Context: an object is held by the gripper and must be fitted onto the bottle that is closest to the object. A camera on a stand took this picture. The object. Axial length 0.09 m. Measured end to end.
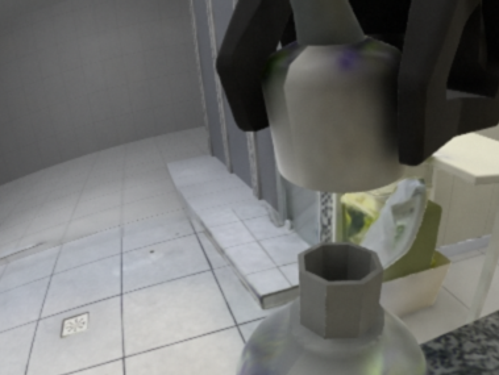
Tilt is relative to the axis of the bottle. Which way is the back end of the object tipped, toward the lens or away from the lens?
Toward the lens

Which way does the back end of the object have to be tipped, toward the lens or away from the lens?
Away from the lens

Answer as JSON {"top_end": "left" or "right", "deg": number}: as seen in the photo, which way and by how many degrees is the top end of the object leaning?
{"top_end": "left", "deg": 3}

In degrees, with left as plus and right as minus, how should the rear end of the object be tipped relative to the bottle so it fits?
-3°

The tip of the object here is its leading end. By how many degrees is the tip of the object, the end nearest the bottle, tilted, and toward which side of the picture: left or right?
3° to the right

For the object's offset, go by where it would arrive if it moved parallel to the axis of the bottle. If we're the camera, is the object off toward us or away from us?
toward us

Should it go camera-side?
No.

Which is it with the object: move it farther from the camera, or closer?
Move it farther from the camera, 1.8 mm.
